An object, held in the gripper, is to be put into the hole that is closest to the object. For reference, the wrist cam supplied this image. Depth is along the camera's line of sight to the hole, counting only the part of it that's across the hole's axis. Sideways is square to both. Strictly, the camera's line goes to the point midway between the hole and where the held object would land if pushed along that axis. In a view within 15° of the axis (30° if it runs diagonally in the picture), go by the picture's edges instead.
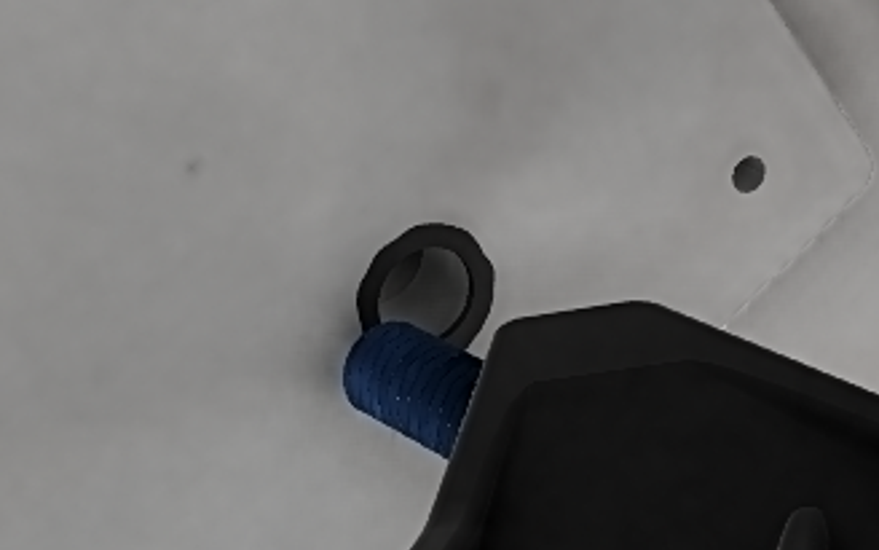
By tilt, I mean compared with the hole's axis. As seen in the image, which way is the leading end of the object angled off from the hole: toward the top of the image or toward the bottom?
bottom
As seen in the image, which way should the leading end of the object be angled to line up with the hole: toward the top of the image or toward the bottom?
top
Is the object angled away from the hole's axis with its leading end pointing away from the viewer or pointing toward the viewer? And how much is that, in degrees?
Toward, 7°
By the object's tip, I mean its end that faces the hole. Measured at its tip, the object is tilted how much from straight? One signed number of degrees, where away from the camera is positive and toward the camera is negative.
-7°
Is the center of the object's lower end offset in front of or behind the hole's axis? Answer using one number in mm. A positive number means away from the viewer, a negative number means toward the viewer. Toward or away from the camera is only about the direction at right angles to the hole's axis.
-1.3
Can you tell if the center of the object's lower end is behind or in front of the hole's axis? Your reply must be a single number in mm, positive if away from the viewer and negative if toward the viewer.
-1.3
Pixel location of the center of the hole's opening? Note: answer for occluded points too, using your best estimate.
(426, 297)
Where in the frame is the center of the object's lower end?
(381, 365)
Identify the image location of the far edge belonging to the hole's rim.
(459, 326)
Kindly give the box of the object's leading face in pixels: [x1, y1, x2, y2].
[341, 317, 421, 413]
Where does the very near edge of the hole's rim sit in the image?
(392, 267)
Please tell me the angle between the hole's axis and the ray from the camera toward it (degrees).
34°
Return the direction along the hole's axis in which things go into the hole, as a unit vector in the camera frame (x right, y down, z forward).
[-0.38, -0.26, 0.89]
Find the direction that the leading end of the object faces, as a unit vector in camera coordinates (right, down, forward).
[-0.57, -0.19, 0.80]
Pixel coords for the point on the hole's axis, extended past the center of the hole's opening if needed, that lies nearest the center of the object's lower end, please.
(445, 312)
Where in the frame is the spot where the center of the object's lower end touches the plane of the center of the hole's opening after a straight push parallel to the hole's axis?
(364, 349)
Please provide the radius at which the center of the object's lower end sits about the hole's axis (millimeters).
6.8 mm
